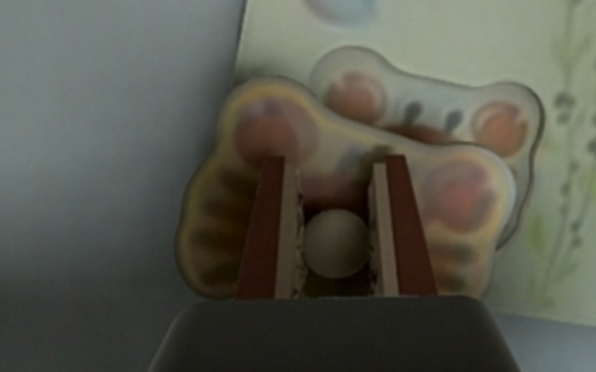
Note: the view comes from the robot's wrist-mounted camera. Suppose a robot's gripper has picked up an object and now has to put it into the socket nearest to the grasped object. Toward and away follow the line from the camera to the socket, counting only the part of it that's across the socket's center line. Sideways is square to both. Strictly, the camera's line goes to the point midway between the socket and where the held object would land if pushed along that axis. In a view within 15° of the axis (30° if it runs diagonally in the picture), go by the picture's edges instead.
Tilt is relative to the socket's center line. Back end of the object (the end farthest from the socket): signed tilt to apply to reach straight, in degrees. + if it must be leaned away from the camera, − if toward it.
4°

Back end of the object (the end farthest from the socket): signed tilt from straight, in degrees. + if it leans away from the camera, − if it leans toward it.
-4°

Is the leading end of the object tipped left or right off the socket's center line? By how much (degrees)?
right, 4 degrees

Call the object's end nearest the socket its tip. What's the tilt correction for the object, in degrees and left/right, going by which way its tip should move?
4° left

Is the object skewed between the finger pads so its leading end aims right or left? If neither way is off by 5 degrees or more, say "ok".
ok

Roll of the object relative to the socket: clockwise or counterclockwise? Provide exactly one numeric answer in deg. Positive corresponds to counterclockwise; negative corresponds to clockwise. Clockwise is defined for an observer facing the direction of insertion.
-6

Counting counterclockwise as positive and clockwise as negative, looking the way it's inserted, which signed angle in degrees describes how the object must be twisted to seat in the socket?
6°
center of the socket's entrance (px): [417, 158]
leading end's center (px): [346, 220]
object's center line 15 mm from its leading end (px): [348, 244]
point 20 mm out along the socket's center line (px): [436, 181]
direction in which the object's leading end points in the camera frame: [-0.06, -0.24, 0.97]
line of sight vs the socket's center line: 18 degrees
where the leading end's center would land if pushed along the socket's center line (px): [332, 177]
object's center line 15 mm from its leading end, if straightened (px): [356, 247]
